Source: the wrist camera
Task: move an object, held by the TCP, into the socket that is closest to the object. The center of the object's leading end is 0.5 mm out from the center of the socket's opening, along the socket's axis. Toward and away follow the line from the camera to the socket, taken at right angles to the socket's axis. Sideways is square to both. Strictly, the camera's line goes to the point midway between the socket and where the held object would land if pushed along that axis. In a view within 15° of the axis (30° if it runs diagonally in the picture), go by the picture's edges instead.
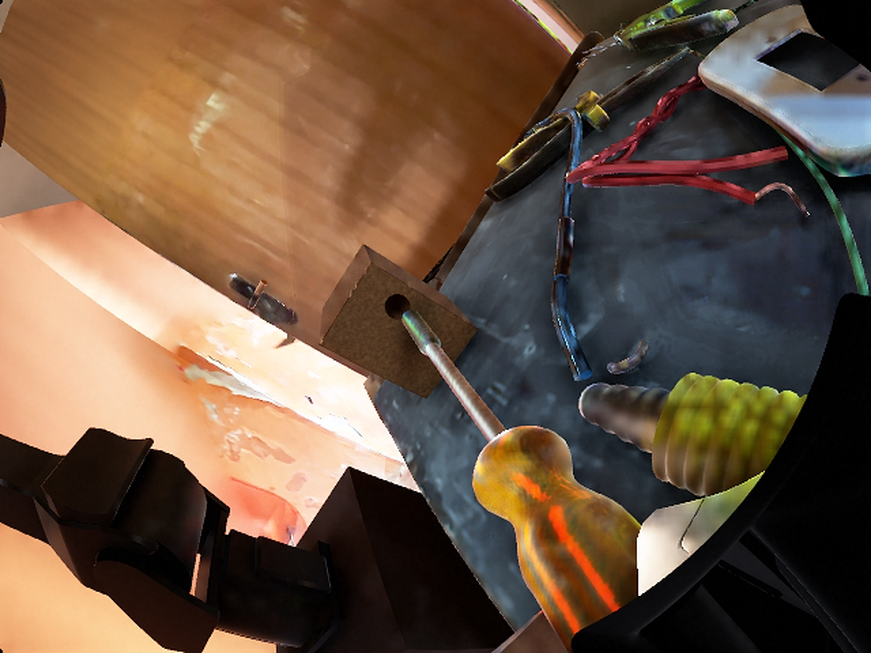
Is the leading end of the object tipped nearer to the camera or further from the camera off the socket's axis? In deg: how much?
nearer, 2.9 deg
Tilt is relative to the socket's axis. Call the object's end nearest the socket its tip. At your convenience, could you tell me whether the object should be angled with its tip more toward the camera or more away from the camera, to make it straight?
Away
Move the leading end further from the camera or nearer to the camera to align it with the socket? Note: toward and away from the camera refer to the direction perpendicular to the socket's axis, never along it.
nearer
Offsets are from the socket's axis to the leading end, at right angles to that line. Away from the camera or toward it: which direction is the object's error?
Away from the camera.
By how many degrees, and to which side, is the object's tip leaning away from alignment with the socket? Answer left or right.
2.7 degrees, left
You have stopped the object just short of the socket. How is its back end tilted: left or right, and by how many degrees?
Right, 2.7°
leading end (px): [410, 318]
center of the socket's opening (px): [397, 307]
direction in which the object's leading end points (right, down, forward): [-0.31, -0.38, 0.87]
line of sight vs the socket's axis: 20.7 deg
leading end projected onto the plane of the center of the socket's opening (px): [410, 317]
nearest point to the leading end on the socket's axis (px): [397, 307]
